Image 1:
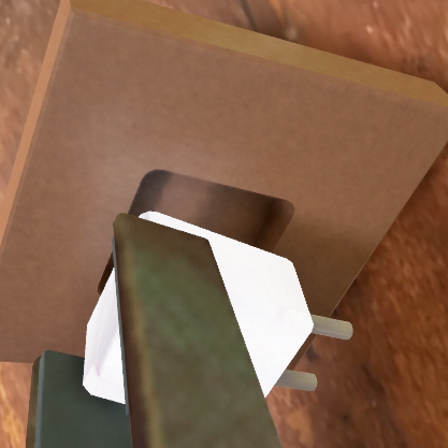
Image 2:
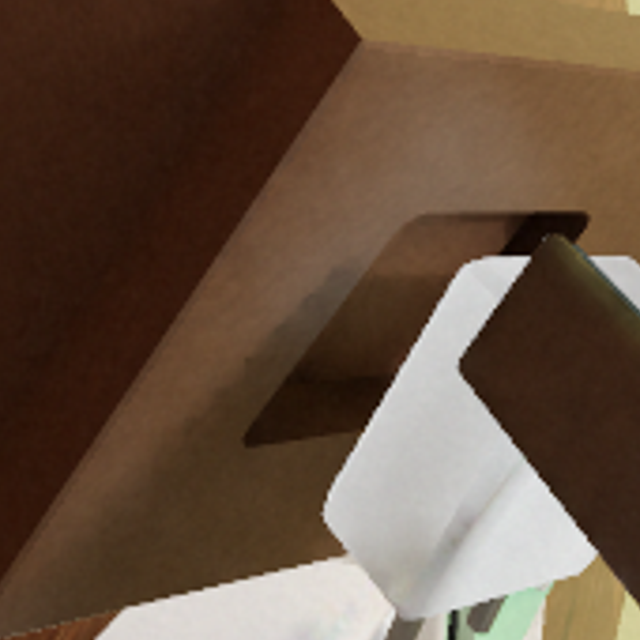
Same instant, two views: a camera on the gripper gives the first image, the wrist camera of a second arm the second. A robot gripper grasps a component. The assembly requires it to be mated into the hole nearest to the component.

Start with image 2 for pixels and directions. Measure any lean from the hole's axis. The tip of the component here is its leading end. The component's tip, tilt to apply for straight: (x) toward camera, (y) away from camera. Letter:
x
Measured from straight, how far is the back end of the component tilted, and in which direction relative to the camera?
4.0°, toward the camera
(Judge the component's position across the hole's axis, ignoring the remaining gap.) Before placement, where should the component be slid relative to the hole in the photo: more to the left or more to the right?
It should be slid more to the left.
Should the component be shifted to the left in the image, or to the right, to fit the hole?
It should be shifted to the left.
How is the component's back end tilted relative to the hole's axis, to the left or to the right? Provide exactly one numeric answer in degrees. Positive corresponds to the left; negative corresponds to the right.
-8.2
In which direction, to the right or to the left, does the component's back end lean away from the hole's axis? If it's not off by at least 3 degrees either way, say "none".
Right
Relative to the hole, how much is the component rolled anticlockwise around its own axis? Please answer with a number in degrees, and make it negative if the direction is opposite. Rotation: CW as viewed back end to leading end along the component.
-2.2
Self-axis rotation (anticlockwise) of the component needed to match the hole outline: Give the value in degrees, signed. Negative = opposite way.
2.2
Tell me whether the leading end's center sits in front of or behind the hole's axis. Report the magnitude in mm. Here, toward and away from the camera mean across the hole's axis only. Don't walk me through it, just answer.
In front, 5 mm
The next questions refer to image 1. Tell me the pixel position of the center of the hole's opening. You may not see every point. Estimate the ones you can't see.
(195, 250)
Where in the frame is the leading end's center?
(188, 294)
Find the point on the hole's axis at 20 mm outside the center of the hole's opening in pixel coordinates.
(213, 307)
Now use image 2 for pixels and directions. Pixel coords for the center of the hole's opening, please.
(426, 323)
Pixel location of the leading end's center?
(480, 373)
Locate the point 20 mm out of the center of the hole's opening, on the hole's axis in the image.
(495, 424)
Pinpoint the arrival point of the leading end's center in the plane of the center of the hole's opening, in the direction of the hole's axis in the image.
(431, 302)
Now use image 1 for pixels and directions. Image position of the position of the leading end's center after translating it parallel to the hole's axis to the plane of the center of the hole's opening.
(177, 255)
